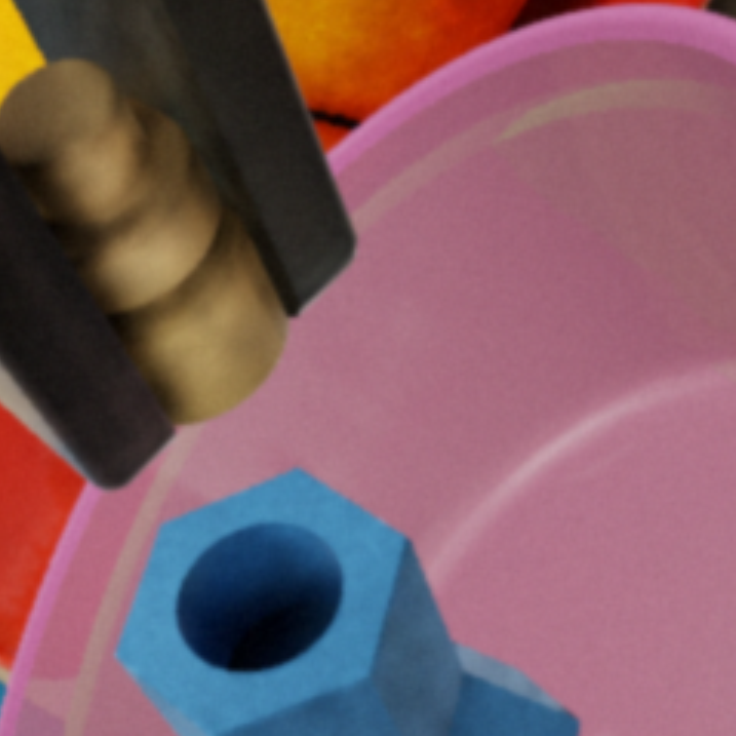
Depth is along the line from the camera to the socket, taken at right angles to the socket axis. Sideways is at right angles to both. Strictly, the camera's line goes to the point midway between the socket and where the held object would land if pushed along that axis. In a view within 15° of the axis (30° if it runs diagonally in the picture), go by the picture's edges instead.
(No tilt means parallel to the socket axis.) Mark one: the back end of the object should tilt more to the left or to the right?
right
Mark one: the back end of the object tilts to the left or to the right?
left
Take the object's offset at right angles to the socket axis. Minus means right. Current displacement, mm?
-6 mm
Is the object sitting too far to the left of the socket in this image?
No
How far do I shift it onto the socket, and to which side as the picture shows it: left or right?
6 mm to the left
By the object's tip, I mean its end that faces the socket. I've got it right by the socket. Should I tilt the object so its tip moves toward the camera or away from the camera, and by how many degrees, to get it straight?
Tip toward the camera, 5°
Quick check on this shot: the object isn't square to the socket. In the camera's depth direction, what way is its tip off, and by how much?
Away from the camera, 5°
